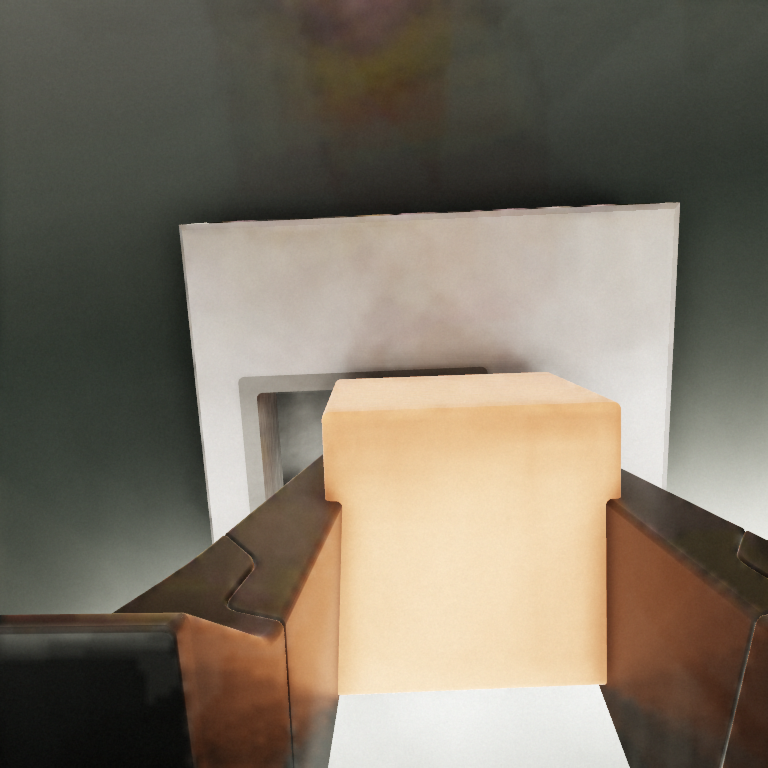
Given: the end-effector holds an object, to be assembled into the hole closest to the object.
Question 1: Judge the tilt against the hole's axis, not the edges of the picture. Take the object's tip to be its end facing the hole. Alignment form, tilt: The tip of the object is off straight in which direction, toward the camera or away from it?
The tip is off straight by 6° away from the camera.

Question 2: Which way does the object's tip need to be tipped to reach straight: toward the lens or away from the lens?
Toward the lens, by 6°.

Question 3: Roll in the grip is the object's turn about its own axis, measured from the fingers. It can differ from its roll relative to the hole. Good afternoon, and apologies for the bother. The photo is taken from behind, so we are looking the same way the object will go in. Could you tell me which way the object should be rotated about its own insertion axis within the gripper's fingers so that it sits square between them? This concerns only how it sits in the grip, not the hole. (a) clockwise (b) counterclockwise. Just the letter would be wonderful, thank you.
a

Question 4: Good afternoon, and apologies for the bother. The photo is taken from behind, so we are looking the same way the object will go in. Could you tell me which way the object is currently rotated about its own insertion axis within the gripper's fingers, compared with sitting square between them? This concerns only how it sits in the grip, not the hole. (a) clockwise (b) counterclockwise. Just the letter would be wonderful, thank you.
b

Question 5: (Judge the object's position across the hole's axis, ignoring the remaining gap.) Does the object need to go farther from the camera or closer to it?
Farther from the camera, by 2.1 mm.

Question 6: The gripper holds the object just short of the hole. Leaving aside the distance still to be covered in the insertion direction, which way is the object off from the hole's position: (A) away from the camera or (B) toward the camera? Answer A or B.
B

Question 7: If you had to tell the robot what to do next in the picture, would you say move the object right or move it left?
I'd say move it left.

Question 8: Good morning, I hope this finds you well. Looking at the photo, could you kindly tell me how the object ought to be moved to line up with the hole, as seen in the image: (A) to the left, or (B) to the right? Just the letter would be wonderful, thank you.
A

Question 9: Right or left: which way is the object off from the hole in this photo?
It's off to the right.
